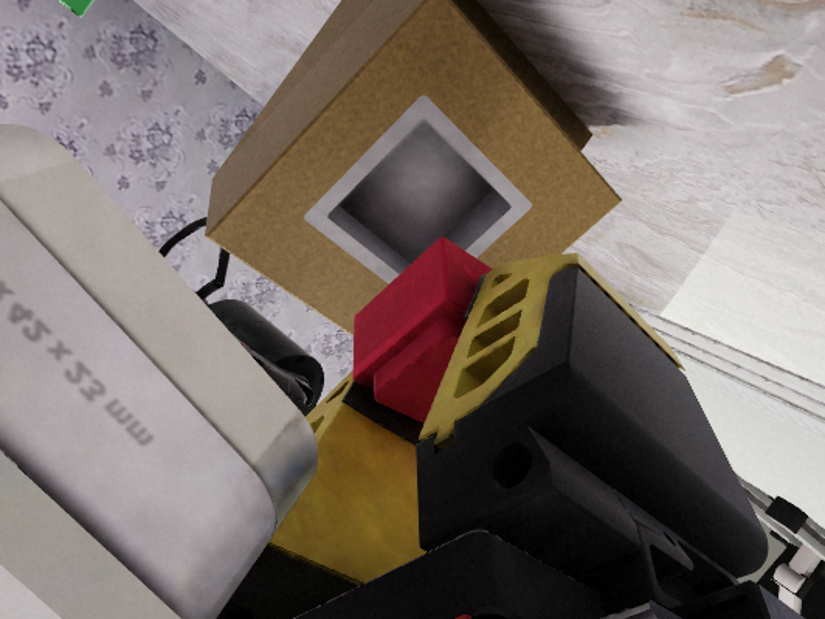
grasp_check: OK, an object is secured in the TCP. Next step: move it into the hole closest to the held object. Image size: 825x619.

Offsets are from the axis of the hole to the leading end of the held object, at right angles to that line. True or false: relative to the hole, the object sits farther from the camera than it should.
True
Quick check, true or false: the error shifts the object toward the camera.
False
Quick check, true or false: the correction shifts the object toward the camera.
True
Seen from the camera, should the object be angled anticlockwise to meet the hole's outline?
No
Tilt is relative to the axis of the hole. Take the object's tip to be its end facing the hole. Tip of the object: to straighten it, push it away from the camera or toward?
Away
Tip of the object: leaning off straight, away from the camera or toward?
Toward
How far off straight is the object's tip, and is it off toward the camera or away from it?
9°, toward the camera
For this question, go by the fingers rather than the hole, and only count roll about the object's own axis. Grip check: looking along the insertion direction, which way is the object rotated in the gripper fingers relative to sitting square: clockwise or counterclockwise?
Counterclockwise
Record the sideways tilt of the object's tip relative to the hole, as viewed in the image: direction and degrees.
Right, 10°
